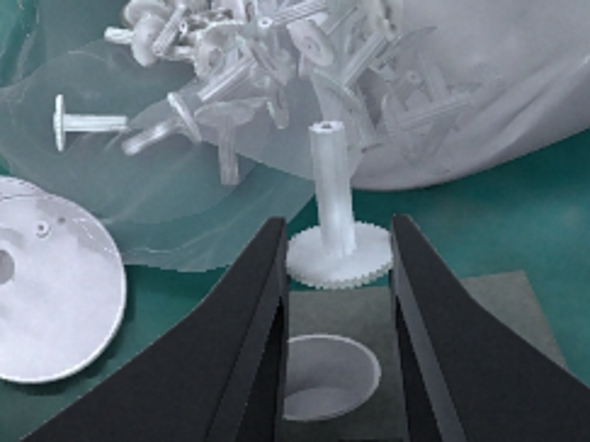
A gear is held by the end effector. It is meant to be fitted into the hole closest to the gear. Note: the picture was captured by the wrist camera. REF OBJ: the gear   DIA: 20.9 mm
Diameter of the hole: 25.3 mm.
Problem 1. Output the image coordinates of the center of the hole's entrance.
(312, 374)

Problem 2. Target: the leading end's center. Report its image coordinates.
(340, 262)

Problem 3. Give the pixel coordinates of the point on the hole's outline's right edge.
(374, 366)

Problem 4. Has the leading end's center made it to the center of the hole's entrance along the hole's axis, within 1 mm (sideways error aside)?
no

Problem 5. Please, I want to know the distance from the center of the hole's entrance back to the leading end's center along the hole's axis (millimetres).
28.2 mm

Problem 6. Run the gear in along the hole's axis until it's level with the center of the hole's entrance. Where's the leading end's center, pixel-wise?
(352, 371)

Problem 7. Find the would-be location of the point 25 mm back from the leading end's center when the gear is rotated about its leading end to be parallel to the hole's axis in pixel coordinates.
(327, 138)
